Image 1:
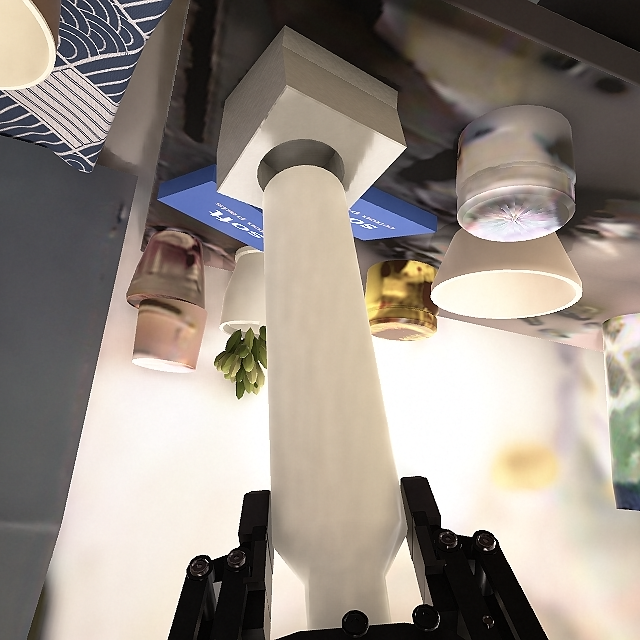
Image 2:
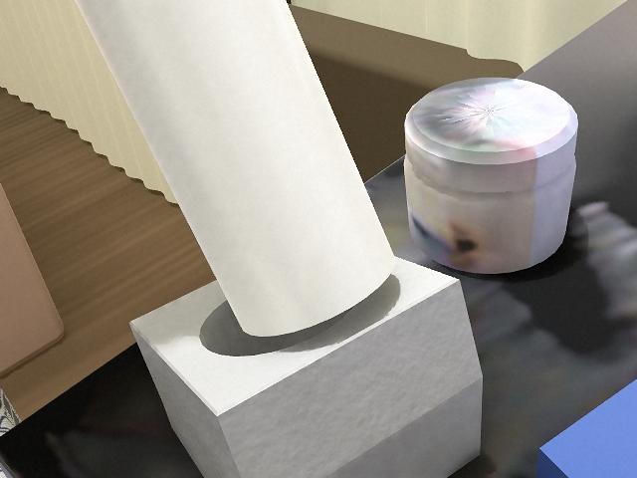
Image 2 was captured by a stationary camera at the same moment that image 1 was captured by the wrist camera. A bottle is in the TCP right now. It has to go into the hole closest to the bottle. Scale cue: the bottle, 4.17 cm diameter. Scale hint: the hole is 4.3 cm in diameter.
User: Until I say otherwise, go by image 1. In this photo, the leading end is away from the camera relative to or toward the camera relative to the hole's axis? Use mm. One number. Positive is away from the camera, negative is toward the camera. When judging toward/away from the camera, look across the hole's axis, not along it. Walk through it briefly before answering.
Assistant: Image 1: leading end at [304, 200], hole at [301, 174]
Image 2: leading end at [316, 288], hole at [278, 309]
Let g be the gap along the axis, d the offset away from image 1's camera, and s the offset to the right in image 1
s ≈ 0.0 mm
In image 1 it looks 12.8 mm out along the axis: 0.68 g + 0.73 d = 12.8
In image 2 it looks 1.8 mm out along the axis: 0.91 g - 0.23 d + 0.35 s = 1.8
Solving: g = 5.2 mm, d = 12.7 mm
=> +12.7
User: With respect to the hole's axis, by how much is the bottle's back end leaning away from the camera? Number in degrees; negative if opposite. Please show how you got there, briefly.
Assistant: Leading end at [304, 200]
50 mm back along its center line: [311, 270]
If it were straight, that would be at [313, 280]
The difference has a component of 9.2 px toward the camera
At about 1.33 px/mm, that's 9.2 / 1.33 = 6.9 mm
Its back end leans asin(6.9 / 50) = 8° that way, so its leading end points away from the camera
=> -8
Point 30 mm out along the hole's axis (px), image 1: [306, 220]
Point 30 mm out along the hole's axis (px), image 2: [243, 203]
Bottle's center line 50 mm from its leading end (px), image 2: [230, 103]
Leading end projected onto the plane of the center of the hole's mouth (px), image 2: [322, 306]
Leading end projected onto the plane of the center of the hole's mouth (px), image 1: [303, 193]
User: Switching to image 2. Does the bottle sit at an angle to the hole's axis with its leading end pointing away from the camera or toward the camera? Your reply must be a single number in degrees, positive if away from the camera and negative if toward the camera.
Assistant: -4
